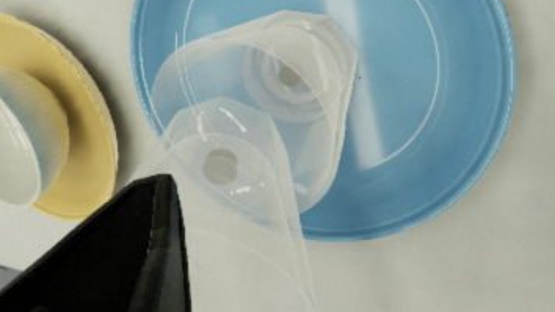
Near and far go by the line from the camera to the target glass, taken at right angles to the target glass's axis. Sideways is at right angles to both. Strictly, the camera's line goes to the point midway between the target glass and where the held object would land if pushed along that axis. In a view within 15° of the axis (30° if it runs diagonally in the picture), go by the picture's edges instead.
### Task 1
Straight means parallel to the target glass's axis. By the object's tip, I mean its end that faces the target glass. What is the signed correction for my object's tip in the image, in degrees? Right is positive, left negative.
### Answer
17°
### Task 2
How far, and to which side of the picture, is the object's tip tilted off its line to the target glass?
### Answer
17° to the left
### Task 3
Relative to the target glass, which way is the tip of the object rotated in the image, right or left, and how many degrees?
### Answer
Left, 17 degrees
